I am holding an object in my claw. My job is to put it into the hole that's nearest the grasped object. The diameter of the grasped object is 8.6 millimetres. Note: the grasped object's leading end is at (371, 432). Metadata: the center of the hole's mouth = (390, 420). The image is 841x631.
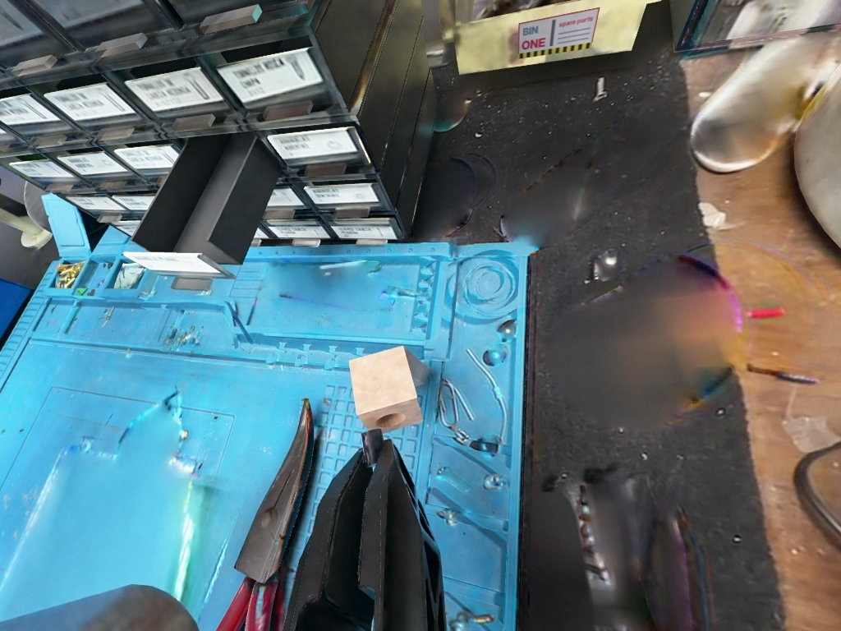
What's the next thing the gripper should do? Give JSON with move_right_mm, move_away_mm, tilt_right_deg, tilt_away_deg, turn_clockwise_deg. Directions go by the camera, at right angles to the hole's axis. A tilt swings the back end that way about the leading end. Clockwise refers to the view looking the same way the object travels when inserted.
{"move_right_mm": 8.6, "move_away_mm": 0.6, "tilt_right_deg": -1, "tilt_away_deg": -11, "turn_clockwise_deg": 0}
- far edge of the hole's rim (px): (391, 426)
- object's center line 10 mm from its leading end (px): (376, 457)
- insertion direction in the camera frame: [-0.25, -0.74, 0.62]
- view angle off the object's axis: 80°
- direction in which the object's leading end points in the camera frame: [-0.26, -0.85, 0.46]
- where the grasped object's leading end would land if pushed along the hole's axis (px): (369, 424)
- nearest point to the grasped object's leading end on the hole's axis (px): (391, 427)
